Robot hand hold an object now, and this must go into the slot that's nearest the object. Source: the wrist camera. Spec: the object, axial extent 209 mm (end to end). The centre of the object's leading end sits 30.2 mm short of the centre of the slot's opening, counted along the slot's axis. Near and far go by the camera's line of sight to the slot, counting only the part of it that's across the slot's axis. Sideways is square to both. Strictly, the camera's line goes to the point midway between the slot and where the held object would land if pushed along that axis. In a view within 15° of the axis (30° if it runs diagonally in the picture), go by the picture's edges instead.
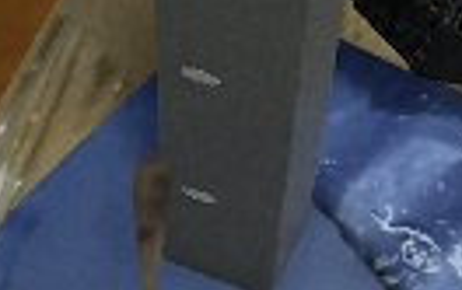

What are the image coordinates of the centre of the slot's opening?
(200, 76)
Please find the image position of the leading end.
(151, 152)
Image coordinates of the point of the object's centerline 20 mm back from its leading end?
(150, 213)
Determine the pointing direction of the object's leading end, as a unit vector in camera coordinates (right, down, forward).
[-0.03, -0.73, 0.68]
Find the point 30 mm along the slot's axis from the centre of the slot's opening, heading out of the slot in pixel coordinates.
(152, 147)
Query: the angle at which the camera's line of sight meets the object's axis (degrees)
49
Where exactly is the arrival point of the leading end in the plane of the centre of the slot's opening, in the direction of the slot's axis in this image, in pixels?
(199, 81)
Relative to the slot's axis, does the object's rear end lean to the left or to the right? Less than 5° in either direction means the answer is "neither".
Right
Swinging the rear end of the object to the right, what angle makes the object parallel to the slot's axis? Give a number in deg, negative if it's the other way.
-25
